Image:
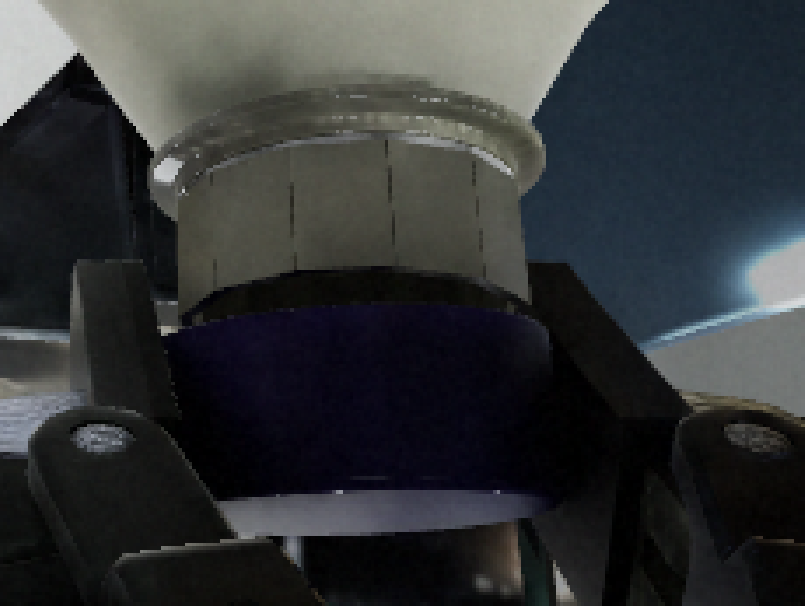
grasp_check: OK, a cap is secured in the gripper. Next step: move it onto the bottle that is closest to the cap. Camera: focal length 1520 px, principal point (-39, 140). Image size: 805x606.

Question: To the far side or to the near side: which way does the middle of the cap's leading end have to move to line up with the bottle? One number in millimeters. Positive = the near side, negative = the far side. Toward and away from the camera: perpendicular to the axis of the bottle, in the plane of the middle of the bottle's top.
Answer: 0
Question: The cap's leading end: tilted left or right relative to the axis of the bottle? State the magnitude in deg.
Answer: 1° left
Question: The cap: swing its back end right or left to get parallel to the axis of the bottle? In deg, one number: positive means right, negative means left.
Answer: -1
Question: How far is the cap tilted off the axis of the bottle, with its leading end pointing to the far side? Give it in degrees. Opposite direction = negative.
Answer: -5
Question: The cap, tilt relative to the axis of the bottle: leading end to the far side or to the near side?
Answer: Near side
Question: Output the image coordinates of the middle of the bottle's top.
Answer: (352, 326)
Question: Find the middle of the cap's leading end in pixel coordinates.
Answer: (335, 346)
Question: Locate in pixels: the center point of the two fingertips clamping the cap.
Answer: (310, 339)
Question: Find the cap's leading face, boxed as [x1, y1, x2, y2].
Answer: [135, 297, 548, 384]
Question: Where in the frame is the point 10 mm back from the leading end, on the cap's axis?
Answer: (343, 445)
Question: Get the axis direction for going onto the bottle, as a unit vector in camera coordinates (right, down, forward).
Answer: [0.05, -0.91, 0.42]
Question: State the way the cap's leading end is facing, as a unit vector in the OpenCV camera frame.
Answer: [0.00, -0.94, 0.34]
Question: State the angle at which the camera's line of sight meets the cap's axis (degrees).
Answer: 78
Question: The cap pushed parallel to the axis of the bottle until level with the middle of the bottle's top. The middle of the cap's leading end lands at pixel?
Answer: (334, 325)
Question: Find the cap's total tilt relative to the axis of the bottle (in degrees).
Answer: 5
